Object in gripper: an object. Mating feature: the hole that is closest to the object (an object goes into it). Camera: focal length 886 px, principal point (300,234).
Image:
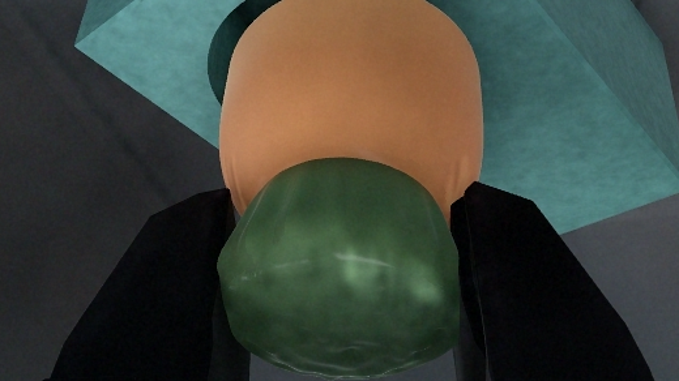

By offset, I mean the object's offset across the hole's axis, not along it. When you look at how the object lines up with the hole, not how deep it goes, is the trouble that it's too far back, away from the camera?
No
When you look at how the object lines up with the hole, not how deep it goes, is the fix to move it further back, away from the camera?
Yes
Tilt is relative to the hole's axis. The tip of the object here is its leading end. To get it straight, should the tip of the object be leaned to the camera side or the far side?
Lean it 3° to the camera side.
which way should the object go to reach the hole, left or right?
left
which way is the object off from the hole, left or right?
right
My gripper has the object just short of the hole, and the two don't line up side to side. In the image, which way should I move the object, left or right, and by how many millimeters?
Left, 2.9 mm
